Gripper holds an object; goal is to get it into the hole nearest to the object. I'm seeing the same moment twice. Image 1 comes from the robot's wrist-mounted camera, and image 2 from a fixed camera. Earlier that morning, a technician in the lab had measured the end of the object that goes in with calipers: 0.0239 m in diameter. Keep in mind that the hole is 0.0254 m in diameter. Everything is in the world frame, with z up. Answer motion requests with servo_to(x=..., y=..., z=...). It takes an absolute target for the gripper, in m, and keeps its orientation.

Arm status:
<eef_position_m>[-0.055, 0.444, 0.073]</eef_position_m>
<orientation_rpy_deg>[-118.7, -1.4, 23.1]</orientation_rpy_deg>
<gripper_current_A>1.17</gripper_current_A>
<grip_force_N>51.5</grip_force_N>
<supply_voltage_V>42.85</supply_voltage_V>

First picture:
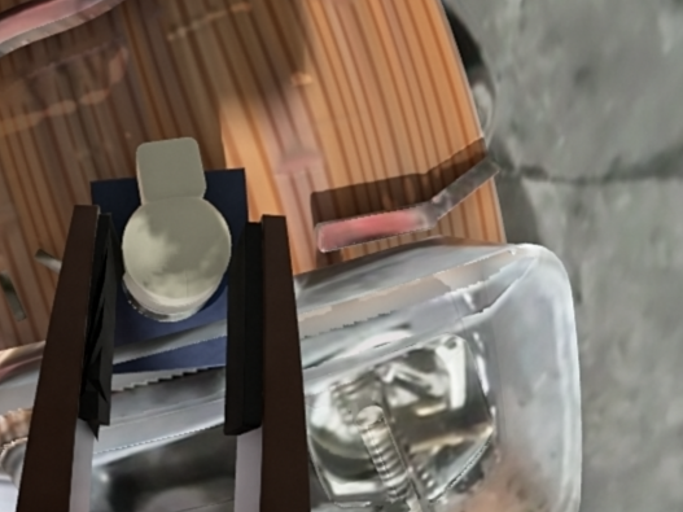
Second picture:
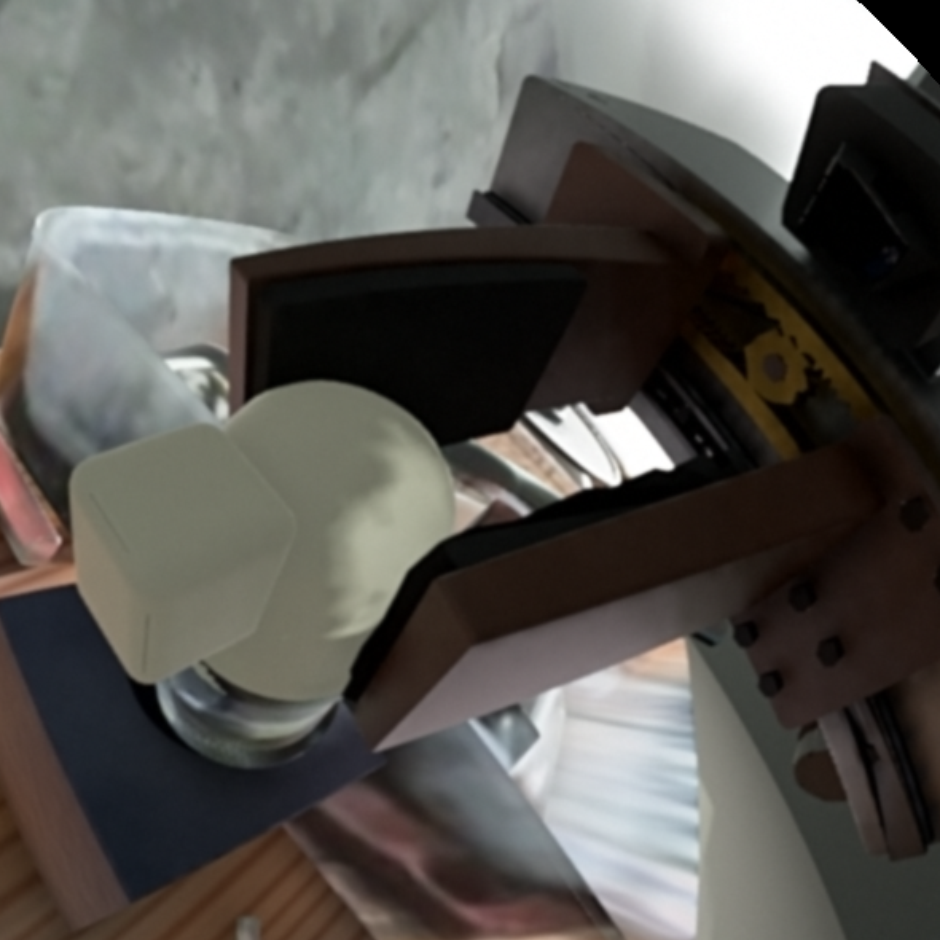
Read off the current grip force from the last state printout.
51.5 N
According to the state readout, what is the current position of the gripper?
[-0.055, 0.444, 0.073]
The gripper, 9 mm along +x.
servo_to(x=-0.046, y=0.444, z=0.073)
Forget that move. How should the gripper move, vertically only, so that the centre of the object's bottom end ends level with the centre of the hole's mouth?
servo_to(x=-0.055, y=0.444, z=0.068)
